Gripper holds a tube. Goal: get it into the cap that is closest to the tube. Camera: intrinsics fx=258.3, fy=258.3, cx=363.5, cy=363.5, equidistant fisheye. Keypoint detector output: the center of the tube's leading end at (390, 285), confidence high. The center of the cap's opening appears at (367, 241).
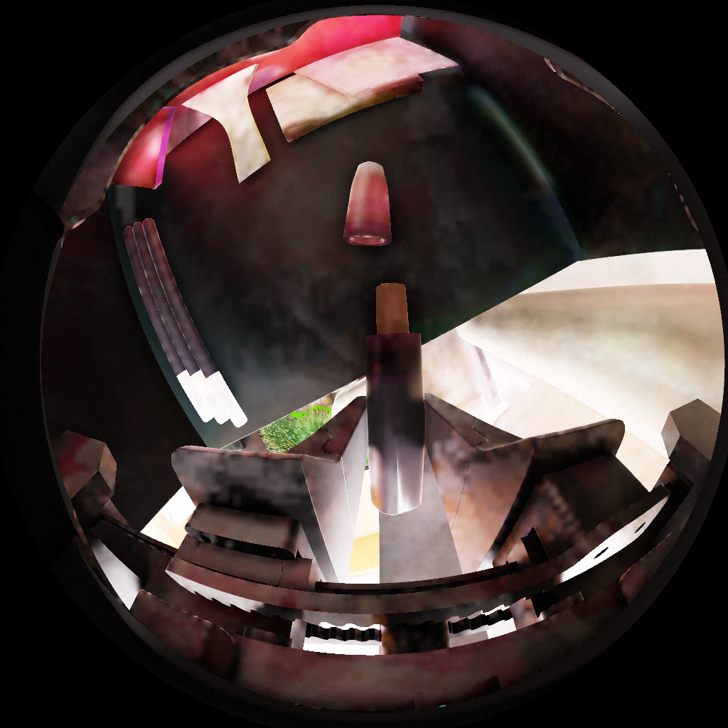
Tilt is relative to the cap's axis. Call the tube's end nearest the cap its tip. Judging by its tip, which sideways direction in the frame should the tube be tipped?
Right

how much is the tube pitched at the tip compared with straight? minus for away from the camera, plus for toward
-9°

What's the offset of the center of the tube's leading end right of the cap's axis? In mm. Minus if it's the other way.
9.9
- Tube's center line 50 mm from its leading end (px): (395, 412)
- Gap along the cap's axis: 18.0 mm
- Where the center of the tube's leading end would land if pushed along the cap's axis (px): (392, 241)
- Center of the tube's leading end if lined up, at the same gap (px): (365, 284)
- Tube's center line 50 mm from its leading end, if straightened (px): (382, 406)
